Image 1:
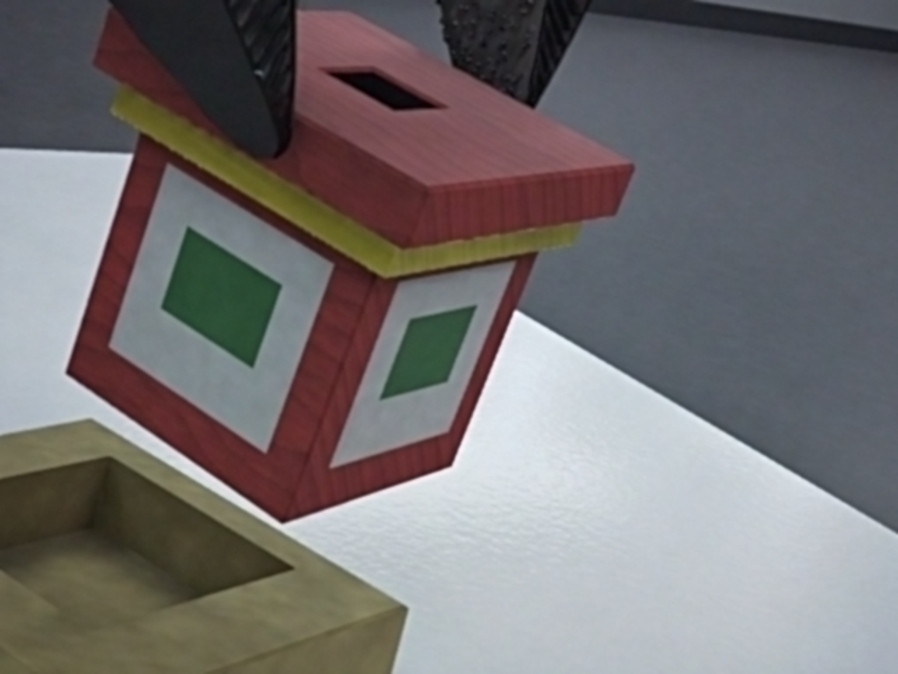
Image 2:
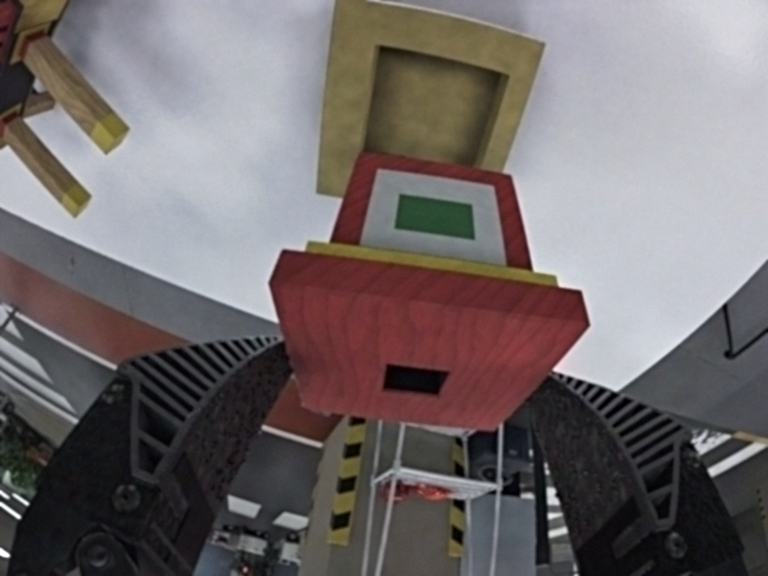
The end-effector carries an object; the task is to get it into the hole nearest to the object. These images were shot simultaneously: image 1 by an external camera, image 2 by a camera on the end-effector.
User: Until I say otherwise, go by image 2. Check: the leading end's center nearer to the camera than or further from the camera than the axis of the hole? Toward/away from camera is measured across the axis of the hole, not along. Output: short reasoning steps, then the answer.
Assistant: Image 2: leading end at [425, 220], hole at [429, 118]
Image 1: leading end at [263, 423], hole at [101, 534]
Let g be the gap along the axis, d the offset away from image 2's camera, and s the offset to the right in image 2
s ≈ 0.2 mm
In image 2 it looks 39.1 mm out along the axis: 0.3 g + 0.95 d = 39.1
In image 1 it looks 25.9 mm out along the axis: 0.9 g - 0.23 d + 0.37 s = 25.9
Solving: g = 36.3 mm, d = 29.7 mm
Answer: further
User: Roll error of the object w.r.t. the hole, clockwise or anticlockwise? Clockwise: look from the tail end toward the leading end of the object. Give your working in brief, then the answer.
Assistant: Across its leading end, its midline runs from [356, 211] to [493, 230]
Matched to the hole, that would run from [356, 207] to [491, 234]
So it's rolled about 4° anticlockwise
Answer: anticlockwise
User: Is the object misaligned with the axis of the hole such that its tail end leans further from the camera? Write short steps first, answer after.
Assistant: Leading end at [425, 220]
50 mm back along its center line: [418, 328]
If it were straight, that would be at [419, 315]
The difference has a component of 13.2 px further from the camera
At about 2.26 px/mm, that's 13.2 / 2.26 = 5.8 mm
Its tail end leans asin(5.8 / 50) = 7° that way, so its leading end points nearer to the camera
Answer: yes
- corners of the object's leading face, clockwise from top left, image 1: [62, 374], [248, 336], [453, 469], [282, 527]
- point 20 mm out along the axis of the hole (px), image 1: [120, 443]
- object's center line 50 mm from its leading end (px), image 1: [350, 181]
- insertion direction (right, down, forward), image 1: [-0.24, 0.92, 0.31]
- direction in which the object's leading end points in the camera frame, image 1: [-0.34, 0.87, 0.35]
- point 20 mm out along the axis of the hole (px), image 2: [429, 133]
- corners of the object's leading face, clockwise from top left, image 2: [358, 151], [512, 174], [476, 275], [355, 258]
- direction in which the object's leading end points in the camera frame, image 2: [0.12, -0.77, 0.63]
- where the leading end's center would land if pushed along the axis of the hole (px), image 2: [427, 178]
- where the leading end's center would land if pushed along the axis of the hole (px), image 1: [223, 594]
